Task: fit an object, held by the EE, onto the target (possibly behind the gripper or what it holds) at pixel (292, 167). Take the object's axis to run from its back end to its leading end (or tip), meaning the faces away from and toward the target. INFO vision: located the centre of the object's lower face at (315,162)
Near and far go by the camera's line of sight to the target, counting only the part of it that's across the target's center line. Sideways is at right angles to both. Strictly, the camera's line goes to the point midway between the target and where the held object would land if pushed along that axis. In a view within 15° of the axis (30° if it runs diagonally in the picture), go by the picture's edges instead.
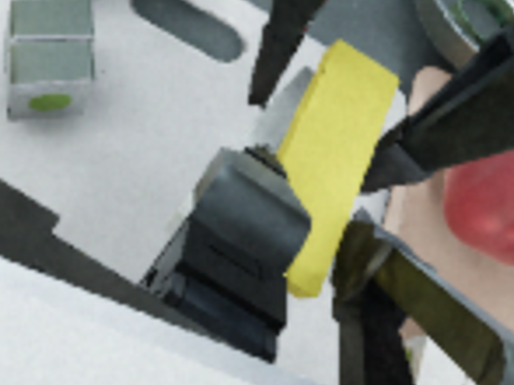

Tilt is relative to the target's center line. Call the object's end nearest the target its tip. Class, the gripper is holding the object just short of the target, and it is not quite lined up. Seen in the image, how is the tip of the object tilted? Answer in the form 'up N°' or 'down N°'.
up 4.9°
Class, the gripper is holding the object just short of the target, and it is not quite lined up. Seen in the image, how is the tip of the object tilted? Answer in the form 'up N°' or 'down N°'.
up 4.9°
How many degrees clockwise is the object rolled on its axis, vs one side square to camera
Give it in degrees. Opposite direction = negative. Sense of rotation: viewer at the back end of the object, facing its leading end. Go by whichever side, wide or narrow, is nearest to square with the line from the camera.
-33.3
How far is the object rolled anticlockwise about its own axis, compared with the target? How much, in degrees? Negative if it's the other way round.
13.1
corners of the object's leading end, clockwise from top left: (324,49), (384,89), (303,303), (227,255)
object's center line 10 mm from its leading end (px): (330,154)
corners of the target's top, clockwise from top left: (306,61), (386,133), (273,302), (177,208)
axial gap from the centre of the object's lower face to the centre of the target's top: 10.3 mm
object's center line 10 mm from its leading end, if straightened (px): (329,151)
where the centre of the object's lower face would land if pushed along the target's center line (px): (301,173)
